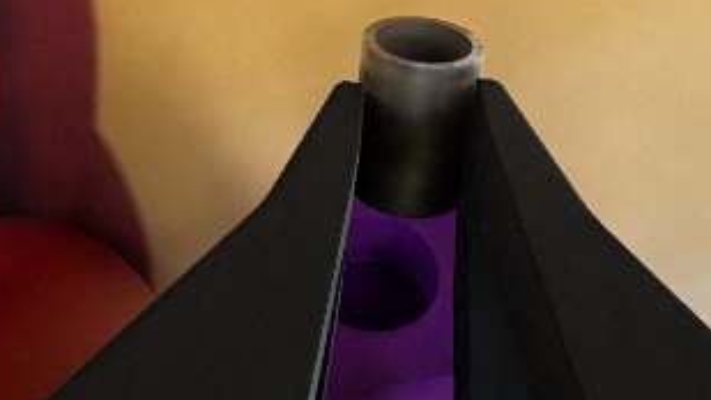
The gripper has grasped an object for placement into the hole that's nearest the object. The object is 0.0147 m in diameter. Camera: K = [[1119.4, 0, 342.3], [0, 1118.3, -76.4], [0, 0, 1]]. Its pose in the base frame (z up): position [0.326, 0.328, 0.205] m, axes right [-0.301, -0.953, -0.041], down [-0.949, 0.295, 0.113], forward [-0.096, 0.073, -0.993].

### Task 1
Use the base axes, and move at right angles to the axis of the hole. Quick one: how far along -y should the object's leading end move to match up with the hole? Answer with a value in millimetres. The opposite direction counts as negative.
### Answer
-3.1
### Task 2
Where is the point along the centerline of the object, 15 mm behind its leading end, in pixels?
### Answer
(419, 78)
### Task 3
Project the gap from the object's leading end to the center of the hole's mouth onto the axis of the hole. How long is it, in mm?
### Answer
16.0 mm
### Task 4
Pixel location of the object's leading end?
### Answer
(406, 185)
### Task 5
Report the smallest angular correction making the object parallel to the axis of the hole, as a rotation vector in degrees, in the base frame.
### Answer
[-8, -19, 0]
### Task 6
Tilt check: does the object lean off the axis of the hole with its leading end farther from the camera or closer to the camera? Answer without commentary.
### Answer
Closer
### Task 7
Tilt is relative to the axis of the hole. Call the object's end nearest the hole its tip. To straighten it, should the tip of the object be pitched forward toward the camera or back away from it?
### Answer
The tip should be pitched back away from the camera.
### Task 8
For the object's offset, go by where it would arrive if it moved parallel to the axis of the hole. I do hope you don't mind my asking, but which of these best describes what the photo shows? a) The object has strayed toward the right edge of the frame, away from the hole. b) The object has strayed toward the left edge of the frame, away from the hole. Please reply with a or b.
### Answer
a
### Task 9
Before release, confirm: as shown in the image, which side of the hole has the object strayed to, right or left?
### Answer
Right
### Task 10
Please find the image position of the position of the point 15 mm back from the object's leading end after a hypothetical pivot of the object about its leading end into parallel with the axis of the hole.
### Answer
(418, 105)
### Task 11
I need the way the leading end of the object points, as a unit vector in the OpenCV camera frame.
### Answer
[-0.08, 0.94, 0.32]
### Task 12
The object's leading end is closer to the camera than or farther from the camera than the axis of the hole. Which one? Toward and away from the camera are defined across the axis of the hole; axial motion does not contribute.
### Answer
Farther
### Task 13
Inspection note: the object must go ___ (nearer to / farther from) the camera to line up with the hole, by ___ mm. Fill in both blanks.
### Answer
Nearer to, 2.4 mm
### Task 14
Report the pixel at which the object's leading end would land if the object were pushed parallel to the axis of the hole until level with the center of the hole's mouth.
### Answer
(395, 259)
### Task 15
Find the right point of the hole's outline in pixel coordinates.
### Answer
(439, 282)
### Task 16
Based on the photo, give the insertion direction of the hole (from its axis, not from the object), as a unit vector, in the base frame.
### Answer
[-0.78, 0.33, -0.54]
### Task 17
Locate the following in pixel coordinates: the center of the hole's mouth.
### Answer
(373, 271)
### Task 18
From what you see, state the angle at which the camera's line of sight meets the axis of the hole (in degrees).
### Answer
34°
